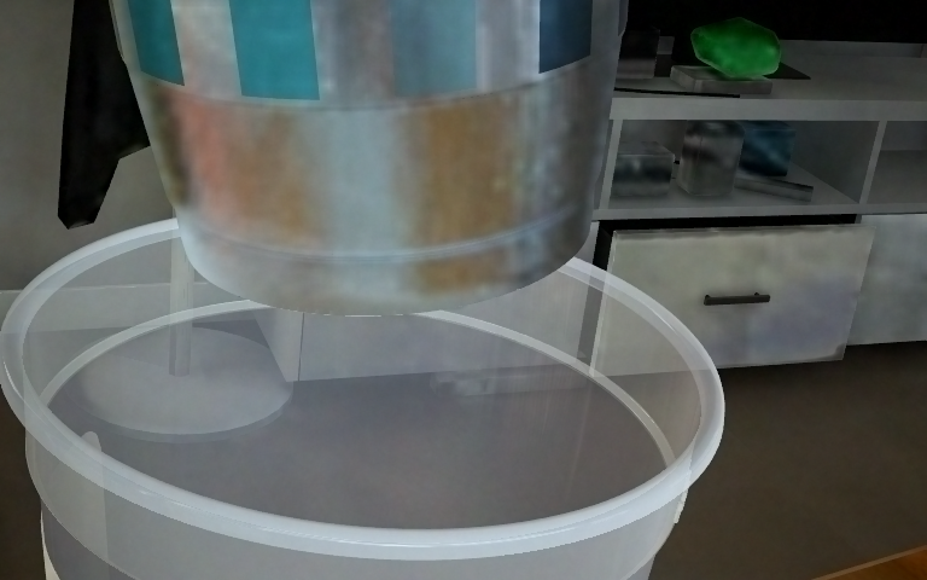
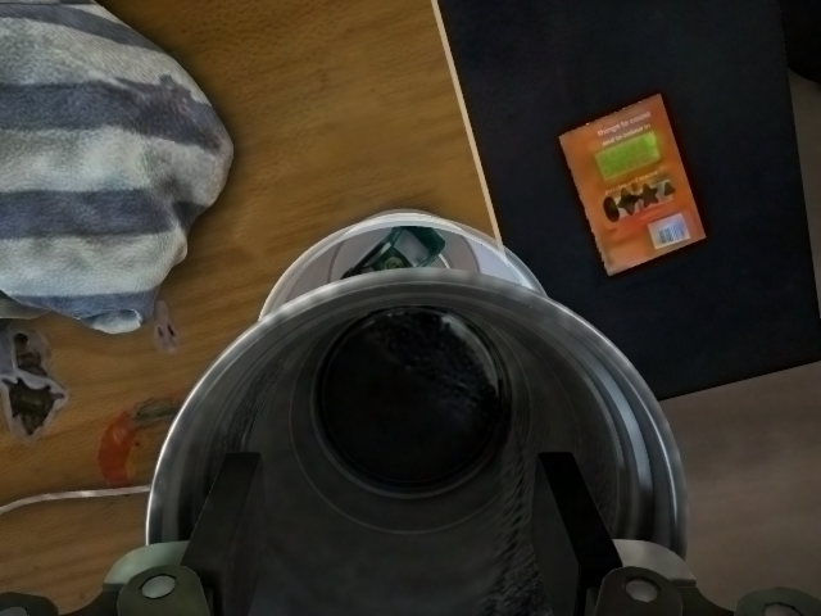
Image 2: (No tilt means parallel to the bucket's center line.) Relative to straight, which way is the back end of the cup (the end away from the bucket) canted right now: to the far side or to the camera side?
Camera side
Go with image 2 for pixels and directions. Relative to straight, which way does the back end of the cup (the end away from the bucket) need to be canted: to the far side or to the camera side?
Far side
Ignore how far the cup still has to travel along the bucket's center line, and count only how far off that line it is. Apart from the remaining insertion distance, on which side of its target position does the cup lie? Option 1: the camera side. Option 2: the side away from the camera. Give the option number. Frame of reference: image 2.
2
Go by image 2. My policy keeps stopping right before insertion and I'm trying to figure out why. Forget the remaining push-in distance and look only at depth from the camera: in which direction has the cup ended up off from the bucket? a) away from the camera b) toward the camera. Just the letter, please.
a
